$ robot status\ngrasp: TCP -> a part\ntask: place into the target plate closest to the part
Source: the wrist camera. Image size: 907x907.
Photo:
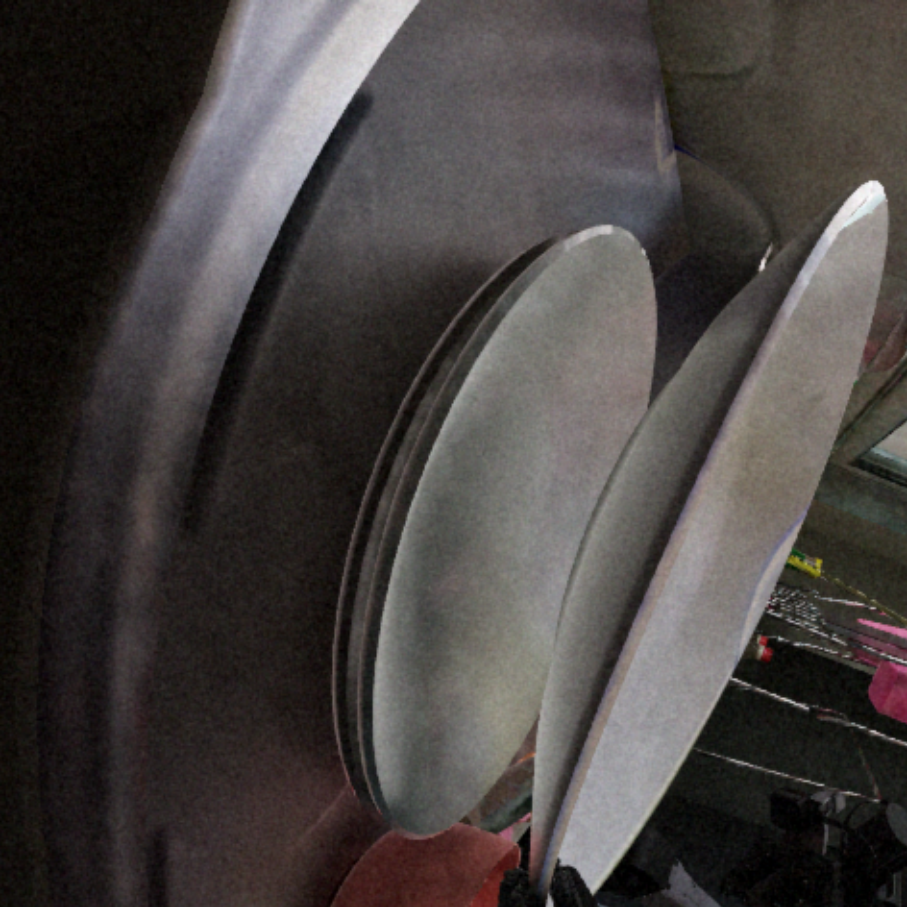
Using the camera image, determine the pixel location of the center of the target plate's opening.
(552, 548)

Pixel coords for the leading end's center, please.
(659, 534)

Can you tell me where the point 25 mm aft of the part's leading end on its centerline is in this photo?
(743, 572)

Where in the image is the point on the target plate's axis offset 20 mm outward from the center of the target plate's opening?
(609, 568)

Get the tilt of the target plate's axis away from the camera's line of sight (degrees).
74°

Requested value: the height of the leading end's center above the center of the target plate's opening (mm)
34.6 mm

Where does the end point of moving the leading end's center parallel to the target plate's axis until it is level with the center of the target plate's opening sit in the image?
(543, 495)

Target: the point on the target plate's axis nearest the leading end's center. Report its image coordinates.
(652, 583)

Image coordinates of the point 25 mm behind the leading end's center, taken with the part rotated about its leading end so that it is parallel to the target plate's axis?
(746, 564)

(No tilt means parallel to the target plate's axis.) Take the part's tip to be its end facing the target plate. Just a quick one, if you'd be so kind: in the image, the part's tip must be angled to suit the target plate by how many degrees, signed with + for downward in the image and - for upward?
+5°

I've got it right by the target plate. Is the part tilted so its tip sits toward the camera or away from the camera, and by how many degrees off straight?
Tip away from the camera, 8°

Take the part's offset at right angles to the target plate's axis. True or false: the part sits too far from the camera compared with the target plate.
False

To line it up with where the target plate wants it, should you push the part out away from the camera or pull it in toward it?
Push out
